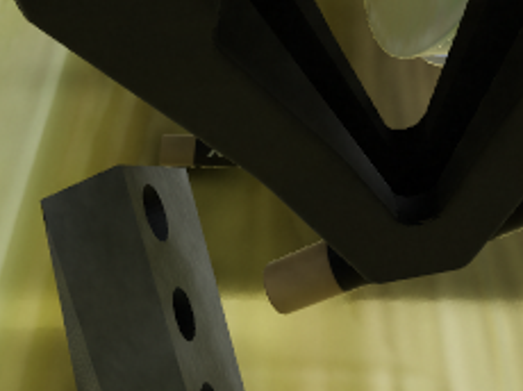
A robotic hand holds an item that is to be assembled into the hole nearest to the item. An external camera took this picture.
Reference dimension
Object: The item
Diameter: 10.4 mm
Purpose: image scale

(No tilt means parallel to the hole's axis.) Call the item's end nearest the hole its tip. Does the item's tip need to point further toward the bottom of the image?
No
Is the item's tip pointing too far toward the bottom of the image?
Yes
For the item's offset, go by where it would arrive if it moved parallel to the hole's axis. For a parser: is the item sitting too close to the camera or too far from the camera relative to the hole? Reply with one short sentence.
It is too close to the camera.
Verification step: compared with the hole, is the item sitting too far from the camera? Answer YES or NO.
NO
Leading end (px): (274, 290)
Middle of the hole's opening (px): (184, 314)
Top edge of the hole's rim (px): (177, 286)
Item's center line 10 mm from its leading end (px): (326, 269)
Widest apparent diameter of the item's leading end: 55 px
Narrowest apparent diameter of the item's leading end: 20 px
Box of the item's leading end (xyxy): [261, 264, 287, 316]
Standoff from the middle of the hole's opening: 20.2 mm
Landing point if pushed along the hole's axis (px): (177, 318)
